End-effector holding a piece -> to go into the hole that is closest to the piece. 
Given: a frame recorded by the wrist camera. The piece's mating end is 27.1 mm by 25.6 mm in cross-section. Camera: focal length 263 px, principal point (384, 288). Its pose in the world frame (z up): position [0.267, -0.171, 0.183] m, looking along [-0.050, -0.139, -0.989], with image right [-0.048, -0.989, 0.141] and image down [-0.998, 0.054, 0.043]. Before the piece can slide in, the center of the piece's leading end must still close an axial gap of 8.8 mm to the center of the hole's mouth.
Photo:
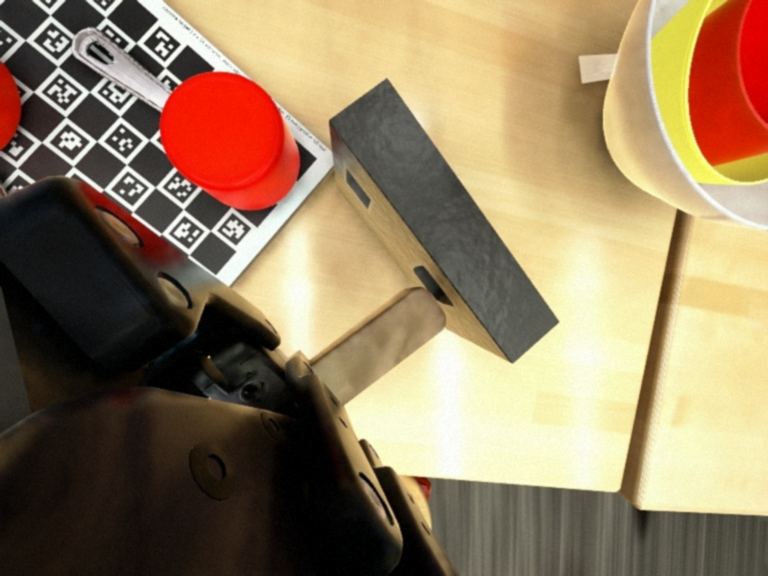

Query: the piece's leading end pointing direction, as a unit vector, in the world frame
[0.52, -0.83, -0.22]

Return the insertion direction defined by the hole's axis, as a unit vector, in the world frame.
[0.59, -0.81, 0.00]

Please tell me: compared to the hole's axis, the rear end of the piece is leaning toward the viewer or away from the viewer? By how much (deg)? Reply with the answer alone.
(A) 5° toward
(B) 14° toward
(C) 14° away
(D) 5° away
B

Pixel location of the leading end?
(426, 302)

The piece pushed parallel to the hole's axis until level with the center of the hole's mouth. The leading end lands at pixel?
(439, 291)

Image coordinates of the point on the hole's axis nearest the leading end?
(418, 295)
